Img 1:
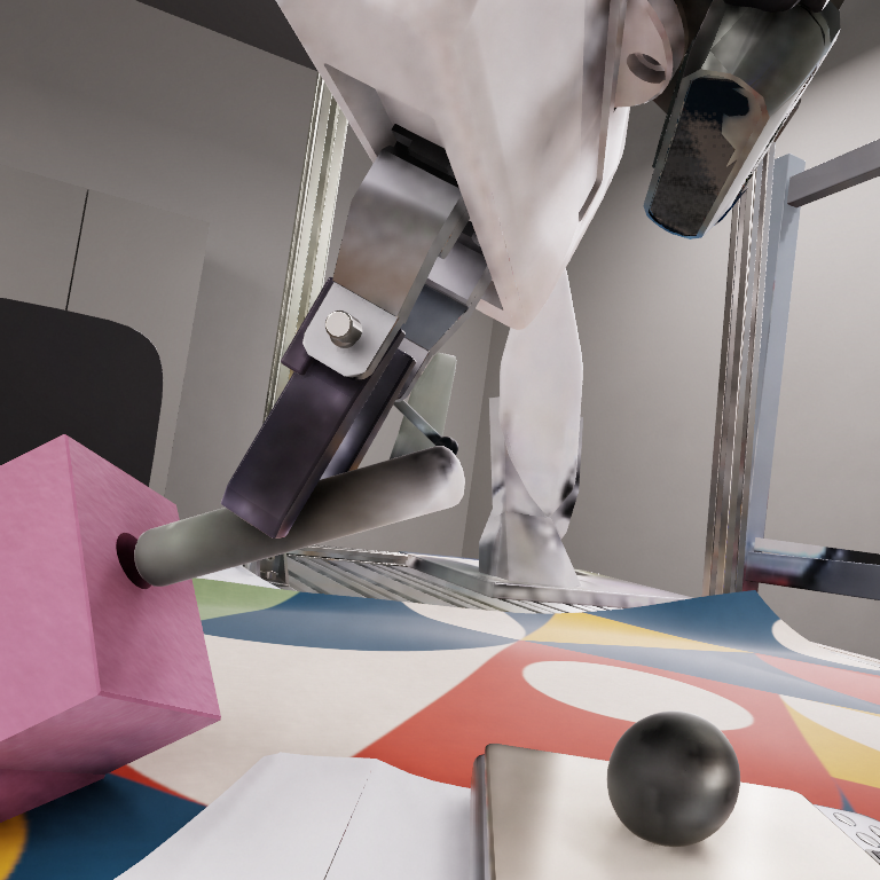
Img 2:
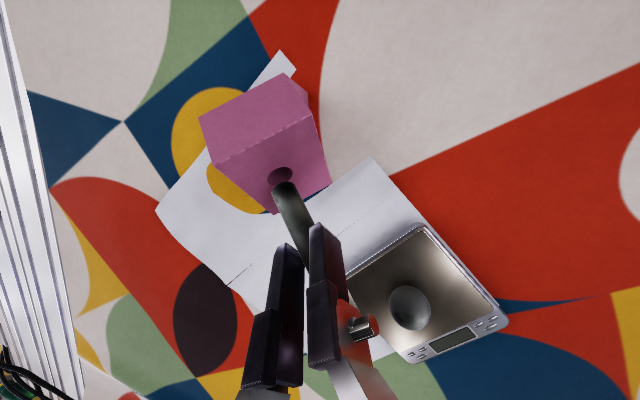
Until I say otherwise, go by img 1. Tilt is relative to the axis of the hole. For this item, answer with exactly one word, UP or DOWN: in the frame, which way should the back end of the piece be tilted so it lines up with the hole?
UP
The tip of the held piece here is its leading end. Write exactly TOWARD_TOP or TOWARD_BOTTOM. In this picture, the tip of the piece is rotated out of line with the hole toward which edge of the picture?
TOWARD_TOP
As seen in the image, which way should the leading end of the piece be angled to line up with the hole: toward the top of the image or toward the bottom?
bottom
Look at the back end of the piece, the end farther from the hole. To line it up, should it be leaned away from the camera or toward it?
Away
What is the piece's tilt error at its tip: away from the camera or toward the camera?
The tip is off by 7° away from the camera.
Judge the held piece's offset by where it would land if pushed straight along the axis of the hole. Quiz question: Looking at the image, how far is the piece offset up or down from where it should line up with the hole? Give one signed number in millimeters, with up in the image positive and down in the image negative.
-1.1 mm
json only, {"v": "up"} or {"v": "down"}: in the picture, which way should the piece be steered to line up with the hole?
{"v": "up"}
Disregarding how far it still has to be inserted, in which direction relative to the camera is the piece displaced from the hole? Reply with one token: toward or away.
toward
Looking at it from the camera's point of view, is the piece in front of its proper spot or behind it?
front
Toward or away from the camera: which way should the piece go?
Away from the camera
